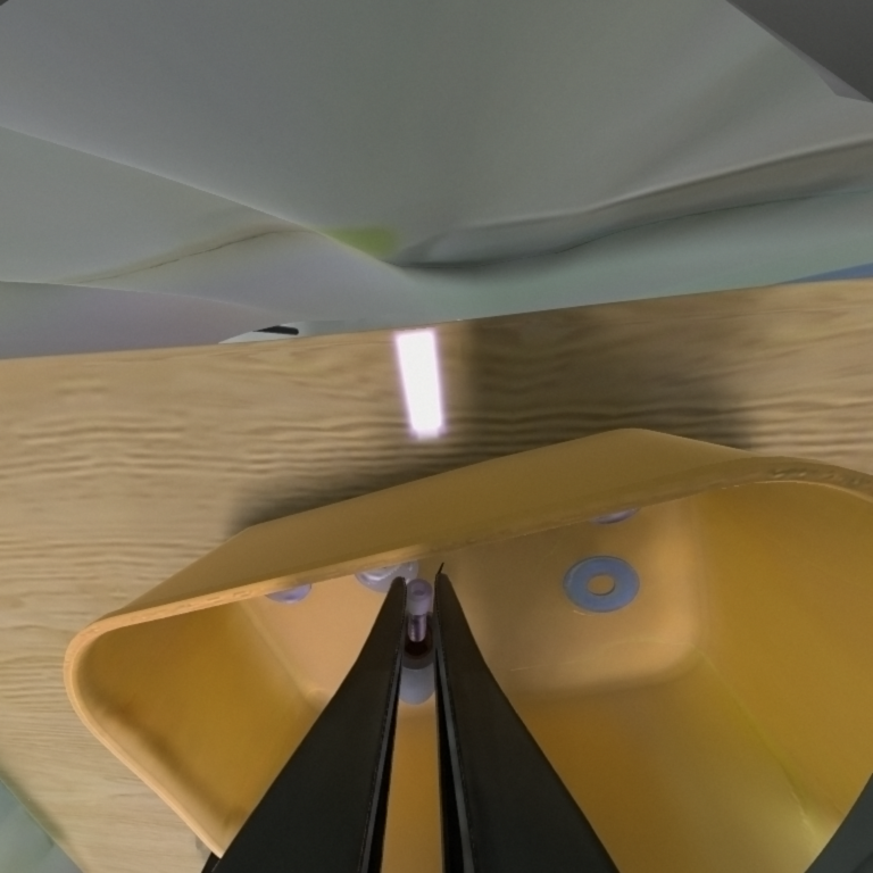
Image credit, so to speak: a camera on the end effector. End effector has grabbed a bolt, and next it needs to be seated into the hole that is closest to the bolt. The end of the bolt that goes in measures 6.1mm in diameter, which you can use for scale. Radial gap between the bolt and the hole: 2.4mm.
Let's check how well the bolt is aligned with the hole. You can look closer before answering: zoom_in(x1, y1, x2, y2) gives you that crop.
zoom_in(360, 570, 480, 690)
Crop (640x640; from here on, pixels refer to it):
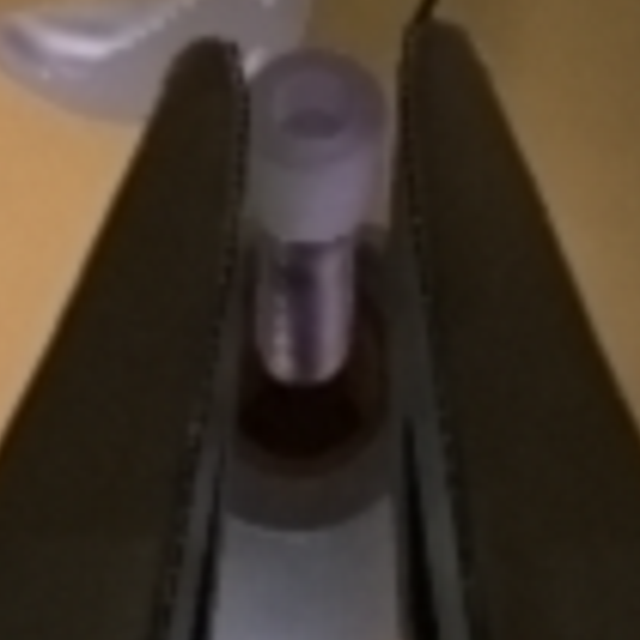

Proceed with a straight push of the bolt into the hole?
Not yet. Swing the bolt's rear end 8 deg to the near side, pivoting on its leading end. Then slide it straight in.

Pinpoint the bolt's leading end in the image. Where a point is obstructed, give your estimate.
(303, 342)

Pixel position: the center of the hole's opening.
(301, 367)

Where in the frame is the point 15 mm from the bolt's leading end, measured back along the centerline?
(309, 187)

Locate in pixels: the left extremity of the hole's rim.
(221, 367)

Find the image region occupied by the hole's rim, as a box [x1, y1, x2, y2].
[222, 284, 379, 457]

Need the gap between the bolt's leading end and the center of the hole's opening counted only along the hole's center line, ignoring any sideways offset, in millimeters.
3.4

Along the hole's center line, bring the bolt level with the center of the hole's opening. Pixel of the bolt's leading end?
(302, 367)
